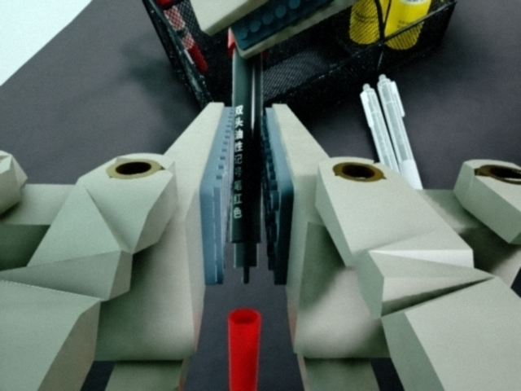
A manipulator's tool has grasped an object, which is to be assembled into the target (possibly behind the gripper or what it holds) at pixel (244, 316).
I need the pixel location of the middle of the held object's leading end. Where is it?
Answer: (245, 284)
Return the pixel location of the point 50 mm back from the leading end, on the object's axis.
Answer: (247, 120)
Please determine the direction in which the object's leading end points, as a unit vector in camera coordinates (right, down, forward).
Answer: [0.00, 0.96, -0.27]
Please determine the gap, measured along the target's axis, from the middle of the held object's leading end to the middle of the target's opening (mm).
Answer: 12.9 mm
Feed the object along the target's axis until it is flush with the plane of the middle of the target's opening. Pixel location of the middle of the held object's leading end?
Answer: (245, 327)
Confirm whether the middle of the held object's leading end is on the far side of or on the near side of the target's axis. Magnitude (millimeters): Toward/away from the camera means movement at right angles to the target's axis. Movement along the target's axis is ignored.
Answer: Near side, 6.0 mm
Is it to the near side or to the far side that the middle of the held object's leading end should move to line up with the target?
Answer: Far side
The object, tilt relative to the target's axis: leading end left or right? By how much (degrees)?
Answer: Right, 1°
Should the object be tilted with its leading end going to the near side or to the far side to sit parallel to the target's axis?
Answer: Far side
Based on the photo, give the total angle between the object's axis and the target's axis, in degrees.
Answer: 25°
